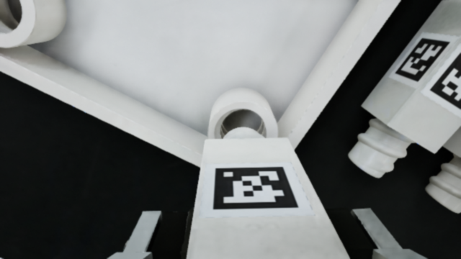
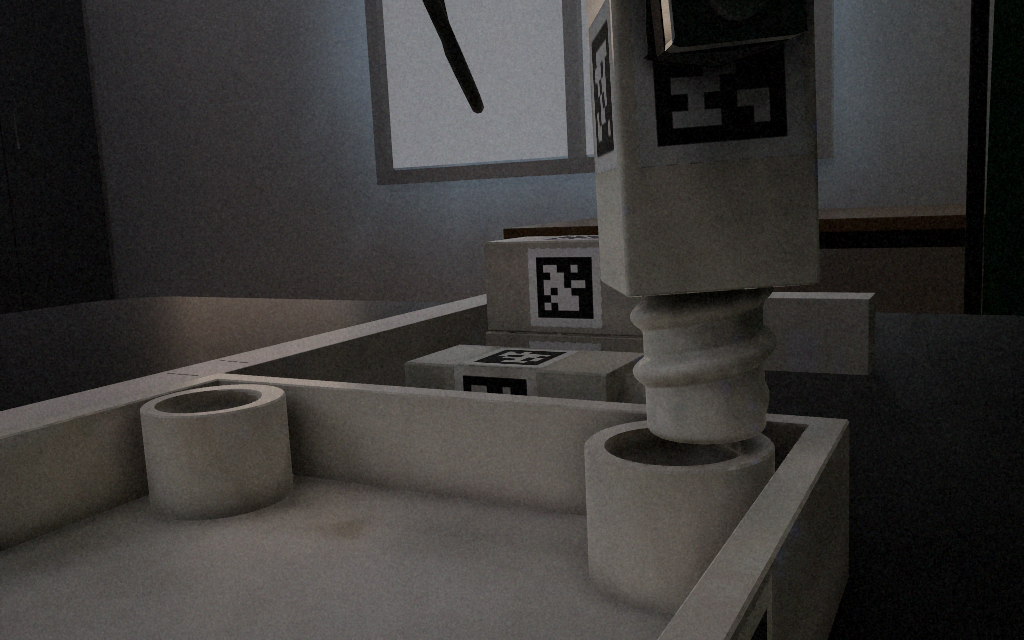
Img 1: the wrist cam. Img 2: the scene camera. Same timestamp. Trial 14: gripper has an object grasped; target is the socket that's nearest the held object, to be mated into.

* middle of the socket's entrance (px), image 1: [241, 133]
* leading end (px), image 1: [242, 146]
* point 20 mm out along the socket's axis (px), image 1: [243, 152]
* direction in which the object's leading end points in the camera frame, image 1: [-0.02, -0.36, 0.93]
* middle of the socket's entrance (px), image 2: [673, 444]
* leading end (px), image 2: [706, 430]
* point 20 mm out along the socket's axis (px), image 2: [670, 329]
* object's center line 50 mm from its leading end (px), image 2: [694, 137]
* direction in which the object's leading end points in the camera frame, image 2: [0.07, 0.99, 0.12]
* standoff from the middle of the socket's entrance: 1.9 mm
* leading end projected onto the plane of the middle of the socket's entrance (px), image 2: [706, 441]
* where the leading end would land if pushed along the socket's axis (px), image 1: [242, 144]
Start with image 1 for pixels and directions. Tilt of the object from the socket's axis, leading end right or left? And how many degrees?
left, 1°
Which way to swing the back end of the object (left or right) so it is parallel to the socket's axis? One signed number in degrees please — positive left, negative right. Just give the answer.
1
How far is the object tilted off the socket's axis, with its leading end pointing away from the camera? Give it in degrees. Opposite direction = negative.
1
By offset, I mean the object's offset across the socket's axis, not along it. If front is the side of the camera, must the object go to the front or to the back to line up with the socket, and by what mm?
To the front, 5.9 mm.
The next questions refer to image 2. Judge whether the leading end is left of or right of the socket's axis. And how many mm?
right, 5.6 mm
